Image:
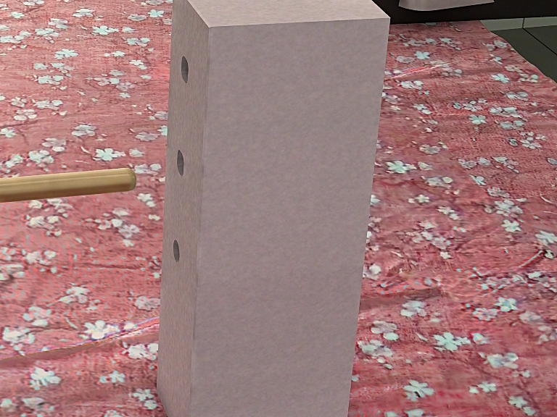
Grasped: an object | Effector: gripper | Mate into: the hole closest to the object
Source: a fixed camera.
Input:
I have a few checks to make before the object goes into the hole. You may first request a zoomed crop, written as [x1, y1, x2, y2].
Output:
[30, 60, 230, 260]
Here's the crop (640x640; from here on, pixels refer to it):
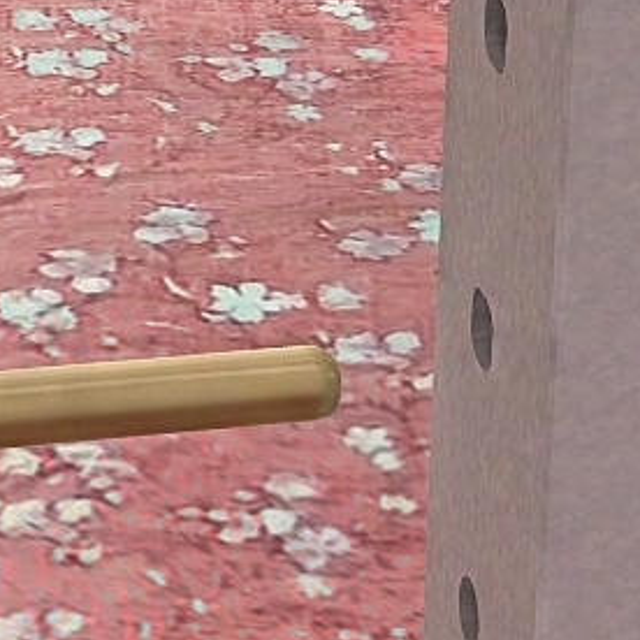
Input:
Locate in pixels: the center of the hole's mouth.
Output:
[481, 330]
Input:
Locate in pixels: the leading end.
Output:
[338, 380]
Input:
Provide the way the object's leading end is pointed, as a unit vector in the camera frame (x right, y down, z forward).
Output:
[0.94, -0.09, 0.33]
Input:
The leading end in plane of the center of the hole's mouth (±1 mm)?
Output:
No
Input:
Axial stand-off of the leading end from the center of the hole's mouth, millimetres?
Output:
15 mm
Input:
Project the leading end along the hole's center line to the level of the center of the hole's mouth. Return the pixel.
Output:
[480, 369]
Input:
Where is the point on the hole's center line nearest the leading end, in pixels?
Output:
[339, 341]
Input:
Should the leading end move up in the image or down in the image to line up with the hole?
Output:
Up
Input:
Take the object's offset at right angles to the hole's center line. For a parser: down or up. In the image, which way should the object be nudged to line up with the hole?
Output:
up
